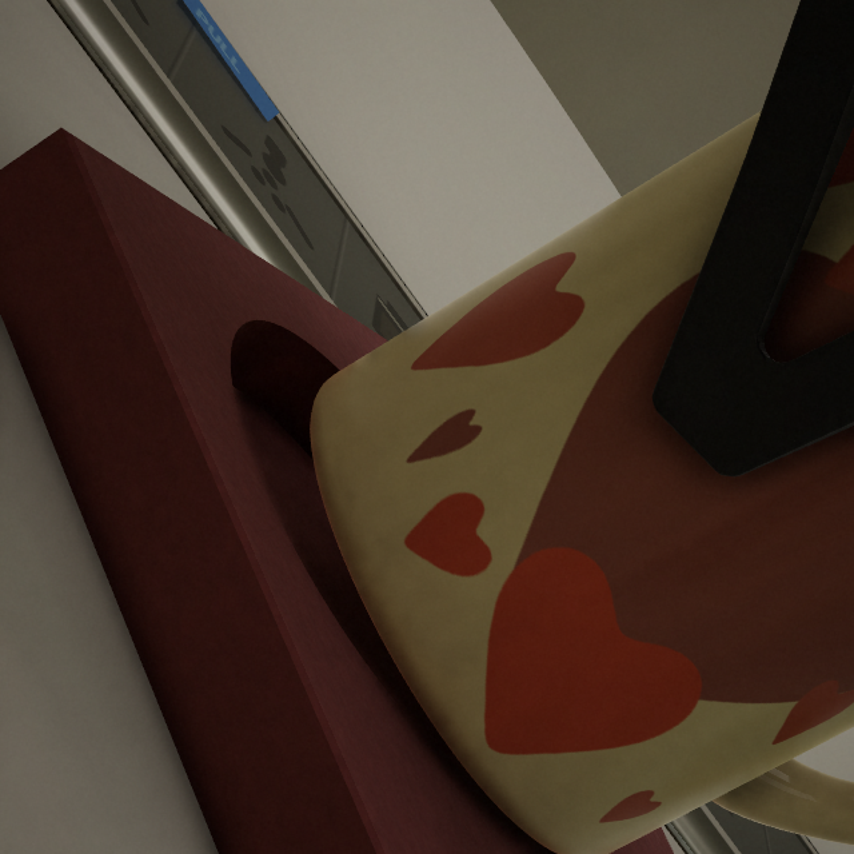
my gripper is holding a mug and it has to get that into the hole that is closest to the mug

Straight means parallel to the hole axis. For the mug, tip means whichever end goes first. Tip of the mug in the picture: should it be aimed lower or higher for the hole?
lower
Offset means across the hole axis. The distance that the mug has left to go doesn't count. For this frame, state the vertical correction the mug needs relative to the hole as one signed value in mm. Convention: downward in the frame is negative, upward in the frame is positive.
+13 mm
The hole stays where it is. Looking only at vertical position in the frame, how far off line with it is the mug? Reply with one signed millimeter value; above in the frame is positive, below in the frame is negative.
-13 mm
